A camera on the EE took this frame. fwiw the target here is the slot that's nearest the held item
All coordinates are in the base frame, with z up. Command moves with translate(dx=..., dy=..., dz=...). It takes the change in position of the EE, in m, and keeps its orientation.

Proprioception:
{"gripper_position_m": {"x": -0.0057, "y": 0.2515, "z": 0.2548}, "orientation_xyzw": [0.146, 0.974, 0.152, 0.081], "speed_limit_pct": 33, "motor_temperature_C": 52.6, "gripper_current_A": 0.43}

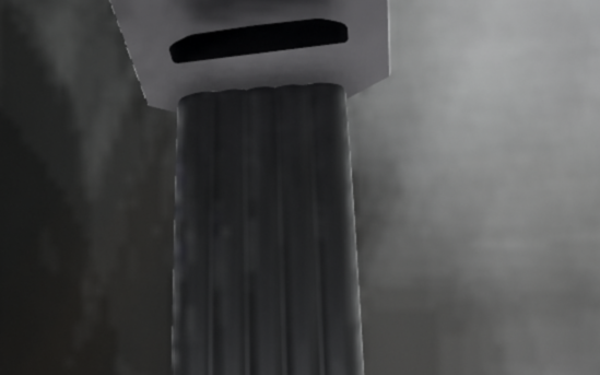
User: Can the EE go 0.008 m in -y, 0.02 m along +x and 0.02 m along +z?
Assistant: translate(dx=0.0200, dy=-0.0080, dz=0.0200)
